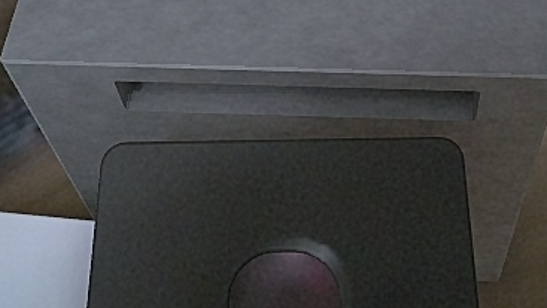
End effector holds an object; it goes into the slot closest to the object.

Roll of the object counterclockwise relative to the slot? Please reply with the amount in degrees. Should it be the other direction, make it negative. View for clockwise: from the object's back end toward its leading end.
-4
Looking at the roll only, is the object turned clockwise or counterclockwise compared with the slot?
clockwise
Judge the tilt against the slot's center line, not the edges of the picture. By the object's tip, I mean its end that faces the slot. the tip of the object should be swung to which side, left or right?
right
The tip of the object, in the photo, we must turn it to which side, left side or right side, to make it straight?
right
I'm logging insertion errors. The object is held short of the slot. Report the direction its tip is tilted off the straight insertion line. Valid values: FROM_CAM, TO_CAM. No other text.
TO_CAM
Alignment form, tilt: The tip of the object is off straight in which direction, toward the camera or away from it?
The tip is off straight by 9° toward the camera.
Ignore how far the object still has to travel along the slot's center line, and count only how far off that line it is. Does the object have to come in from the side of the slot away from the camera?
Yes
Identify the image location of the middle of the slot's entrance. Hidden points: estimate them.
(297, 101)
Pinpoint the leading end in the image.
(284, 145)
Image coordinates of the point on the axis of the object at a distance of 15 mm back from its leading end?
(284, 236)
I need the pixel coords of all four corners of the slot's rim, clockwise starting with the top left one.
(113, 80), (480, 91), (475, 121), (125, 110)
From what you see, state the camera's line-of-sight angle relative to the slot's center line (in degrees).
63 deg
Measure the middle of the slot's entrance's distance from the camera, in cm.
17.2 cm
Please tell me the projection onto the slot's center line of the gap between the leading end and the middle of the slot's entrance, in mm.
7 mm
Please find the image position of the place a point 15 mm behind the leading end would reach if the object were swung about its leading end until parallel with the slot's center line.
(276, 232)
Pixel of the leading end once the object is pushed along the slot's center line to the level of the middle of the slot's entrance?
(287, 109)
